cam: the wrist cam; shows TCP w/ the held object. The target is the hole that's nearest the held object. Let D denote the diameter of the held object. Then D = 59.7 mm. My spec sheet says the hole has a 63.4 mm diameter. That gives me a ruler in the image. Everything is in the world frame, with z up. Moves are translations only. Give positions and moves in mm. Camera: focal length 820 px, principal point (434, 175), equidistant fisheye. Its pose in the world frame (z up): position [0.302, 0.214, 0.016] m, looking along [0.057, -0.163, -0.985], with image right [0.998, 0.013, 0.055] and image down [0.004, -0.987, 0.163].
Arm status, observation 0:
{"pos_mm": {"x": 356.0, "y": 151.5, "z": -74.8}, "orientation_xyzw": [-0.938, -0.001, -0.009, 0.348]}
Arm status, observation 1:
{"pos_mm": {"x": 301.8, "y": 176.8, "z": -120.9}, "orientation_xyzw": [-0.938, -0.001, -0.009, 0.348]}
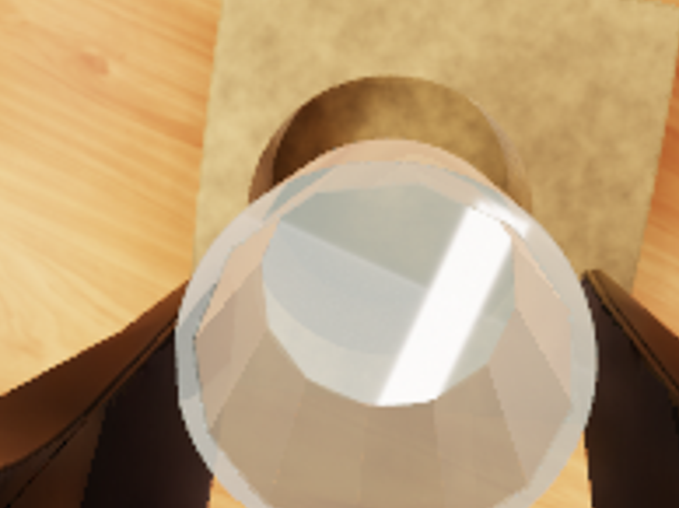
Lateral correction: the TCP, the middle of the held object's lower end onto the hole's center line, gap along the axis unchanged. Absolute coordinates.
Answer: {"x": 302.0, "y": 188.2, "z": -120.9}
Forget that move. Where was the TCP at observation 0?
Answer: {"x": 356.0, "y": 151.5, "z": -74.8}
